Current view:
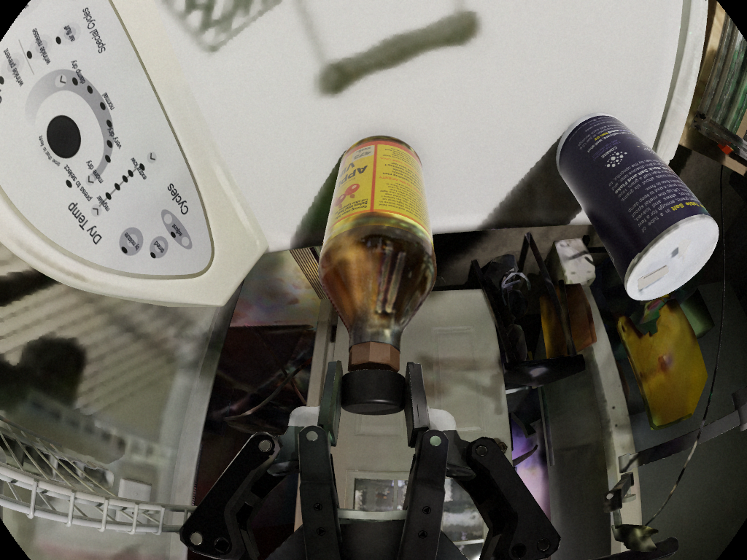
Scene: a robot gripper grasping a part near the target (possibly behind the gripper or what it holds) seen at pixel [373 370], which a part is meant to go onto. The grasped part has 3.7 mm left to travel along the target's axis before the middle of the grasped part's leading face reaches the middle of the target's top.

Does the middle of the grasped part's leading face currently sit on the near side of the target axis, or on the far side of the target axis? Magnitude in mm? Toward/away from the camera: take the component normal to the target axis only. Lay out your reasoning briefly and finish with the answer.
Leading end at (373, 379), target at (373, 370)
Gap along the axis ≈ 3.7 mm
Pushed straight on, it lands at (373, 372)
Its miss has a component of 1.8 px to the far side
Scale that way ≈ 0.7 px/mm
Offset = 1.8 / 0.7 = 2.6 mm
Answer: 2.6 mm to the far side
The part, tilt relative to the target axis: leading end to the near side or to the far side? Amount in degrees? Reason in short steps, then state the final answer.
If it were straight, the part would be seen about 71° from end-on
It's seen about 72° from end-on
Its back end leans 72 - 71 = 1° to the far side, so its leading end points to the near side
Answer: 1° to the near side
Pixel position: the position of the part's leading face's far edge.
(373, 388)
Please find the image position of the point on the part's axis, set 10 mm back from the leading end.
(373, 398)
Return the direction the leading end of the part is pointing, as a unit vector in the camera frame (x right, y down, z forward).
[0.02, -0.80, 0.60]
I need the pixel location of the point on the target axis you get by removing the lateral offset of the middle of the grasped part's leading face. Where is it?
(373, 377)
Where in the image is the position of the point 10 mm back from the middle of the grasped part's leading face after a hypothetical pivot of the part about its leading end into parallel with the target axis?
(372, 398)
